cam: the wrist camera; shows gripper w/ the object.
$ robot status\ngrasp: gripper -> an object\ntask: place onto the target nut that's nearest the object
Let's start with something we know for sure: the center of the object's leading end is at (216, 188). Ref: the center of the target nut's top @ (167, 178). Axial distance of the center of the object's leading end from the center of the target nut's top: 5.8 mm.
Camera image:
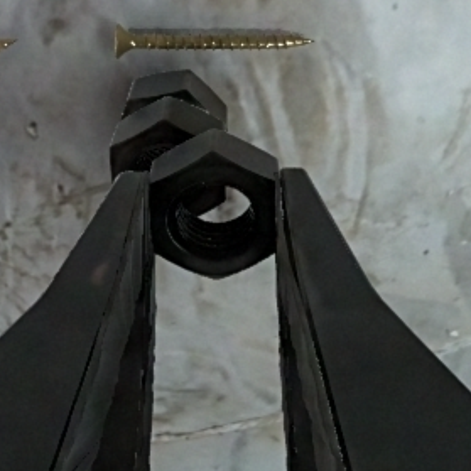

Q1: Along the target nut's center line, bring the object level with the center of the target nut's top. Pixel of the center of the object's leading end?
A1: (217, 171)

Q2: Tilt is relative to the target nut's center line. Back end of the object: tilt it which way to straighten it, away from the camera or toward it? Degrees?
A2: Away from the camera, 7°

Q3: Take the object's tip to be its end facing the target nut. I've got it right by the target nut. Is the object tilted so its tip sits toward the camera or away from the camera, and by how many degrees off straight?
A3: Tip away from the camera, 7°

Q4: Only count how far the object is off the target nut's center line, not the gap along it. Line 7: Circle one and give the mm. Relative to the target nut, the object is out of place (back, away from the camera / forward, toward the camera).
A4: Forward, toward the camera, 2.6 mm

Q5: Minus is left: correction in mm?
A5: -8.7 mm

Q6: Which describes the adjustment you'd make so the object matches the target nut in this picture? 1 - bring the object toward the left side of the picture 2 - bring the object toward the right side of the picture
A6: 1

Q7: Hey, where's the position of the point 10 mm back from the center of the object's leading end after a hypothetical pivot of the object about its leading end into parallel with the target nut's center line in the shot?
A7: (215, 222)
